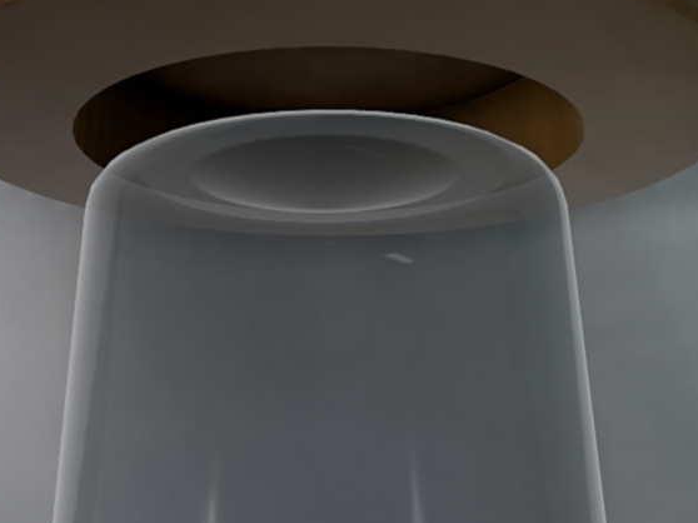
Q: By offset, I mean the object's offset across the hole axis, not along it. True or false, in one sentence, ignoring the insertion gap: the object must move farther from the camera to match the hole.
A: False, it must not move farther from the camera.
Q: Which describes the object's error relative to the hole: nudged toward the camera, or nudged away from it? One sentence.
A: It's nudged away from the camera.
